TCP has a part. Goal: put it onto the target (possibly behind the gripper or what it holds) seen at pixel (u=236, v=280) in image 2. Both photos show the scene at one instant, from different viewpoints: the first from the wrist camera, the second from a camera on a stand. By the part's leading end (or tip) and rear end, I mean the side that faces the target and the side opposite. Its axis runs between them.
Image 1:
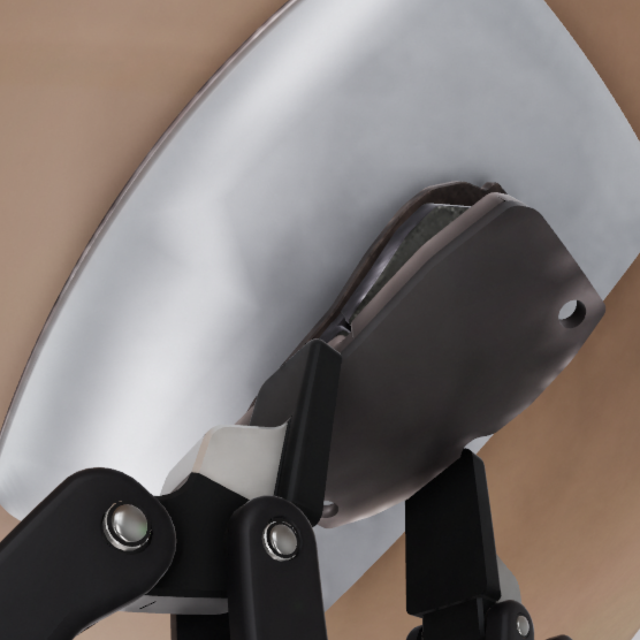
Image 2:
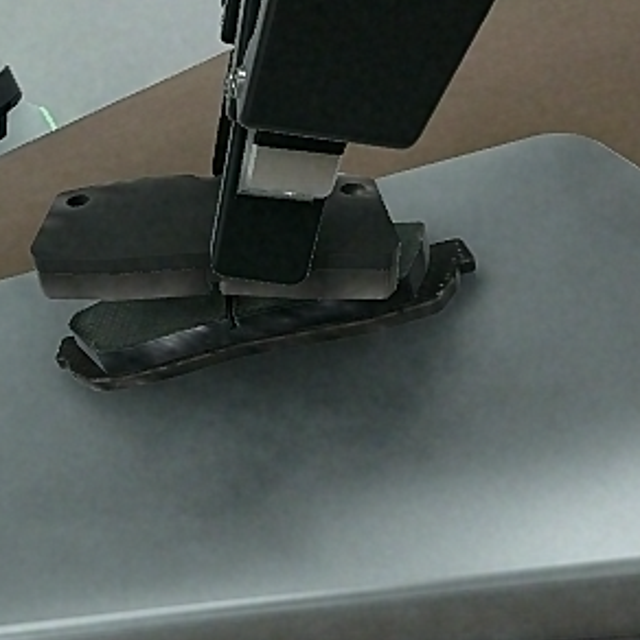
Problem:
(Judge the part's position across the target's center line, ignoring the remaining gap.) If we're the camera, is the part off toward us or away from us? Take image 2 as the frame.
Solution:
toward us

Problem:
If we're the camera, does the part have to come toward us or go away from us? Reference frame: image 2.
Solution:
away from us

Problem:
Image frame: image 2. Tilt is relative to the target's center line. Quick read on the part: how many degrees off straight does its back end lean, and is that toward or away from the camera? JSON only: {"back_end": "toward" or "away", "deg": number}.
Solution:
{"back_end": "toward", "deg": 6}

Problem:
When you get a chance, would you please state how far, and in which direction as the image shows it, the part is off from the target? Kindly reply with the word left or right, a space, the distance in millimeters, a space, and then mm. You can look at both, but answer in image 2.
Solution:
left 5.5 mm

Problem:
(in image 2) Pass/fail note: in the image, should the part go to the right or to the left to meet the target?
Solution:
To the right

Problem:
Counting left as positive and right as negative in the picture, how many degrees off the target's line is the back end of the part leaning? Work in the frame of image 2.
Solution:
-13°

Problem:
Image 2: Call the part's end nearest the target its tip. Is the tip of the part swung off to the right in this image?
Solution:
No.

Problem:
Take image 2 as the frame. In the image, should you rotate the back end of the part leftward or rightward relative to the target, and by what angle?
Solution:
Leftward, 13°
